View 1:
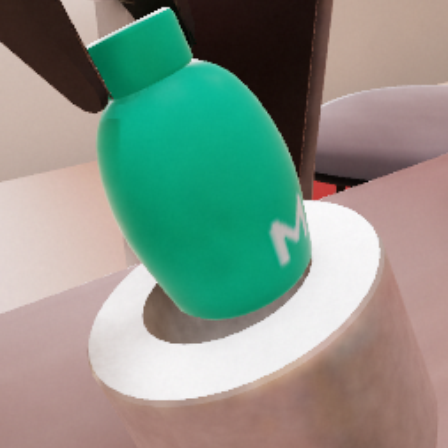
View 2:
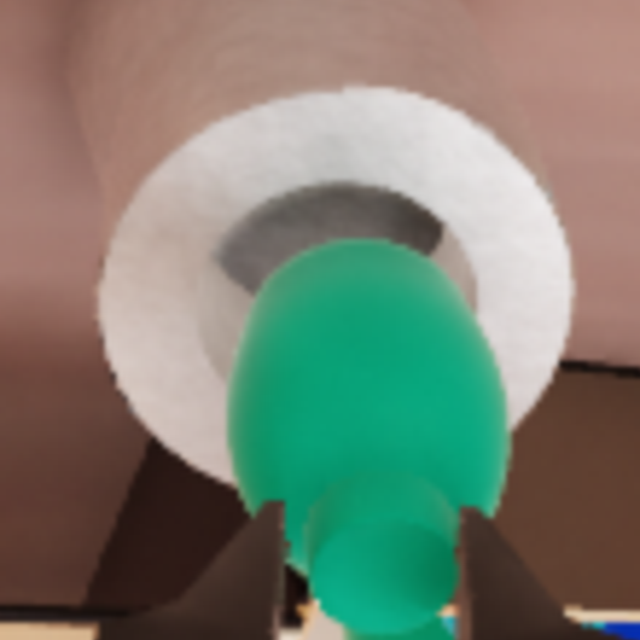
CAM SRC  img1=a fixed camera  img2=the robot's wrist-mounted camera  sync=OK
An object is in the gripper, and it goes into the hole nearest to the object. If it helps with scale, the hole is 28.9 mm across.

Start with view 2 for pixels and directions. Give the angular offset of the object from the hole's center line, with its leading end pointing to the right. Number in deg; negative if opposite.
1
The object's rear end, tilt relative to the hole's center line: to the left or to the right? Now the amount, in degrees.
Left, 1°
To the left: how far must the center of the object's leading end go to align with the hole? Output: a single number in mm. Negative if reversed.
2
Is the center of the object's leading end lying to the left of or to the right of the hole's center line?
Right
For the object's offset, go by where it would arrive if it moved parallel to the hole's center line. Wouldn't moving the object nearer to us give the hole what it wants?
Yes
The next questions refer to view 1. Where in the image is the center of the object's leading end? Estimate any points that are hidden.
(243, 273)
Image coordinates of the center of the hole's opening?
(223, 280)
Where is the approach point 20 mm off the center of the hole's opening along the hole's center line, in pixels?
(171, 171)
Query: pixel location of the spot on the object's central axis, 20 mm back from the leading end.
(190, 163)
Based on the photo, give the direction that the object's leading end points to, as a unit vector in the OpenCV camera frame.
[0.42, 0.85, 0.32]
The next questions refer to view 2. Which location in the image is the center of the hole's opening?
(337, 309)
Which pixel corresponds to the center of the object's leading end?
(357, 332)
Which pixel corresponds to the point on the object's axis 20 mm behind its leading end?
(369, 442)
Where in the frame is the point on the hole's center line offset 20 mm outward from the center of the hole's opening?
(351, 416)
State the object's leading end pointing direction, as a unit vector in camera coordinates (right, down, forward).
[-0.11, -0.44, 0.89]
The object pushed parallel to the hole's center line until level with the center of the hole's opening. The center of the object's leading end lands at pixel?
(357, 331)
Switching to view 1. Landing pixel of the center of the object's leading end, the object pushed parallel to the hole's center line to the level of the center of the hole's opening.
(243, 274)
